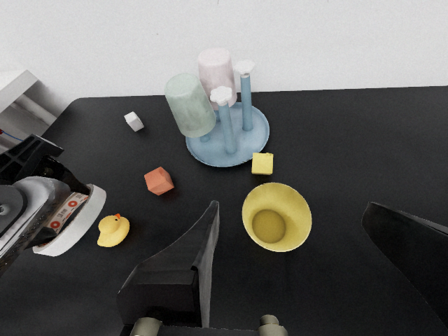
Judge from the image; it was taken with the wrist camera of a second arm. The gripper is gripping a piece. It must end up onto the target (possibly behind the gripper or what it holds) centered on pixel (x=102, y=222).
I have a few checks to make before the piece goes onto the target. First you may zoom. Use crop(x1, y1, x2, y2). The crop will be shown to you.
crop(20, 160, 140, 280)
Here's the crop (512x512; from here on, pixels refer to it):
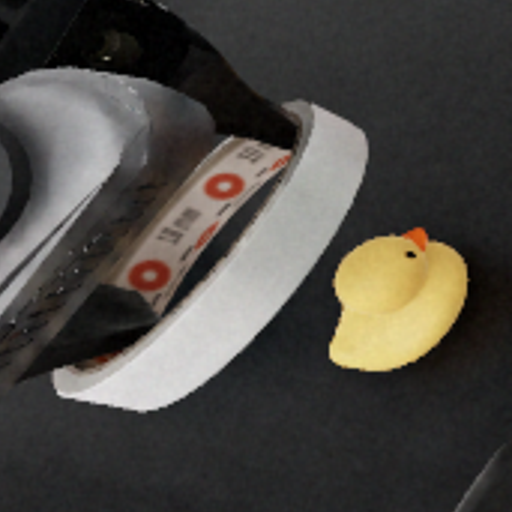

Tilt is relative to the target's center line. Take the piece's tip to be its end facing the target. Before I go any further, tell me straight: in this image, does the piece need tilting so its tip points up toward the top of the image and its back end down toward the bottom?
Yes

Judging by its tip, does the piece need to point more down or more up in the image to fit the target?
up

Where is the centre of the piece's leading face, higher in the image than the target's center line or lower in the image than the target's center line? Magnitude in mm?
lower, 1.2 mm

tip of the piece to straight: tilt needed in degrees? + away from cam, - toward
+20°

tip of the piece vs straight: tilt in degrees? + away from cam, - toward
-20°

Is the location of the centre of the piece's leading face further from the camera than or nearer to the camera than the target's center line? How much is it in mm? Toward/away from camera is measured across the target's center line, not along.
nearer, 2.1 mm

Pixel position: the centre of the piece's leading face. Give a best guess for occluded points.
(255, 250)

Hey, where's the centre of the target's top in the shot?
(353, 268)

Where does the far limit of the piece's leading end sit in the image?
(199, 244)

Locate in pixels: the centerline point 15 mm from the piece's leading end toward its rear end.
(202, 231)

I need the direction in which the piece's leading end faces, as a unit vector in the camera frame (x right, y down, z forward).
[0.45, 0.59, 0.67]

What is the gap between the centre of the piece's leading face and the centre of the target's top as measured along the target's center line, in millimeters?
39.0 mm

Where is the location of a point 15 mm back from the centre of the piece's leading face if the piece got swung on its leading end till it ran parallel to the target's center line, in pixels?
(207, 240)

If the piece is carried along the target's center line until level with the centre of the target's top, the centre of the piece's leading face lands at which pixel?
(356, 272)
